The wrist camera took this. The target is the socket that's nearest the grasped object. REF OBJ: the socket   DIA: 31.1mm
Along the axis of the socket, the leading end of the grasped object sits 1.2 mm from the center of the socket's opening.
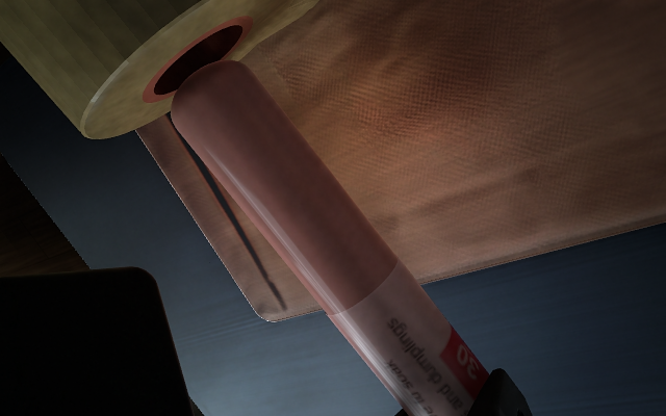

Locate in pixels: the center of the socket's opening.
(199, 61)
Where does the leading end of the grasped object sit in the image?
(196, 76)
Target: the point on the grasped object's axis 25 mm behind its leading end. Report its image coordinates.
(248, 142)
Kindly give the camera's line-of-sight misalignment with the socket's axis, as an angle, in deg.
77°
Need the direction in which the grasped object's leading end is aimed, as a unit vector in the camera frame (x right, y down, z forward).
[-0.61, -0.78, -0.11]
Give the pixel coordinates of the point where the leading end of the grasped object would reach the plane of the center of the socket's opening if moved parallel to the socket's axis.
(193, 73)
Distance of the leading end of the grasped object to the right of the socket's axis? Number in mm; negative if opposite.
-3.5
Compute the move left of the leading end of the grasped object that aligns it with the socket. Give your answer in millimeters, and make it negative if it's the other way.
-3.5
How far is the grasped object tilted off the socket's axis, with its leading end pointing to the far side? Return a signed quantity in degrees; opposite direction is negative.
5
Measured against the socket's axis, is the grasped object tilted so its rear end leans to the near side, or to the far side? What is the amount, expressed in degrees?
Near side, 5°
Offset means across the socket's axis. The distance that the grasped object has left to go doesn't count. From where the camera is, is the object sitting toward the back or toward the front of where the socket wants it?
back
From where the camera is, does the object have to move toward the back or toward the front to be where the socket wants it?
front
